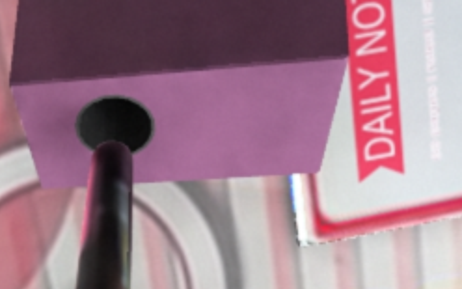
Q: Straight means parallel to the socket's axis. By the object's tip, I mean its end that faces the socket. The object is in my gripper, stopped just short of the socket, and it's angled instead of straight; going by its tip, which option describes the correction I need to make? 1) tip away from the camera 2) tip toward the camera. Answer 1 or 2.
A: 2
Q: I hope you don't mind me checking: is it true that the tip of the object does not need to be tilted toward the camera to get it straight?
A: No
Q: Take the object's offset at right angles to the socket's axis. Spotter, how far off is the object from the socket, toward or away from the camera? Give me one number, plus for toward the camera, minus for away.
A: +3.0 mm
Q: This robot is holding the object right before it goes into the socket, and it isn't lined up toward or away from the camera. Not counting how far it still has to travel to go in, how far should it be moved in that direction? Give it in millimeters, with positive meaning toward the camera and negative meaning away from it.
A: -3.0 mm
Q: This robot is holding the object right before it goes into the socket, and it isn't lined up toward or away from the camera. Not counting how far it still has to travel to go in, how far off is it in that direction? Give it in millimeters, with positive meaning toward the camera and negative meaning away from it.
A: +3.0 mm
